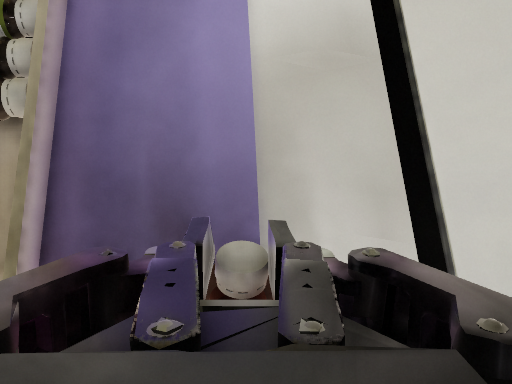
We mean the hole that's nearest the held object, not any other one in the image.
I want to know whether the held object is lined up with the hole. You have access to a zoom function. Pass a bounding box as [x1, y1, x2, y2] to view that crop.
[190, 230, 300, 340]
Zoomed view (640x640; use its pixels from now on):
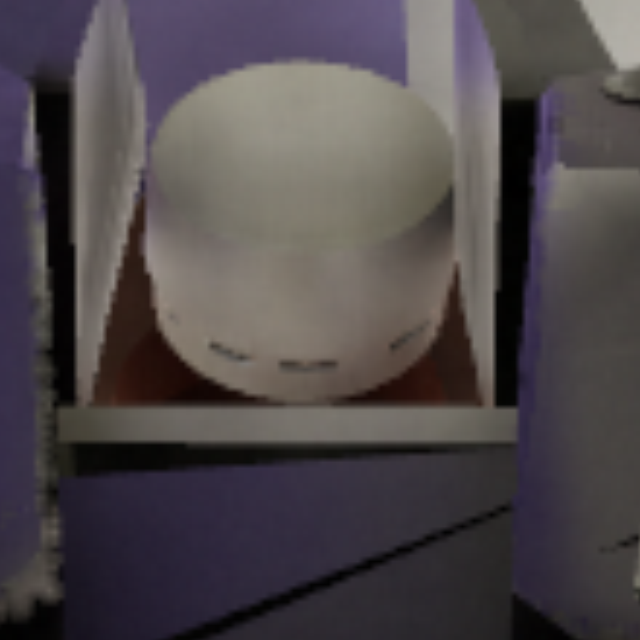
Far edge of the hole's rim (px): [282, 285]
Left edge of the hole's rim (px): [113, 397]
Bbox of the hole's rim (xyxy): [113, 285, 443, 528]
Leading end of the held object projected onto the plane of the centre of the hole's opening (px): [299, 326]
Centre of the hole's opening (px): [279, 400]
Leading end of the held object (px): [299, 299]
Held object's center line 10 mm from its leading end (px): [303, 190]
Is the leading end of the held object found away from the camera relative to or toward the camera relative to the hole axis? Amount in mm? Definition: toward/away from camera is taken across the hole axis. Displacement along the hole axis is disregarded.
Away, 7 mm
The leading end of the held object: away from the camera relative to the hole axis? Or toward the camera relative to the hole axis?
Away
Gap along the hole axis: 3 mm
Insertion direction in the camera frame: [-0.04, 0.85, 0.53]
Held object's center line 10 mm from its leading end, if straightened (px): [302, 192]
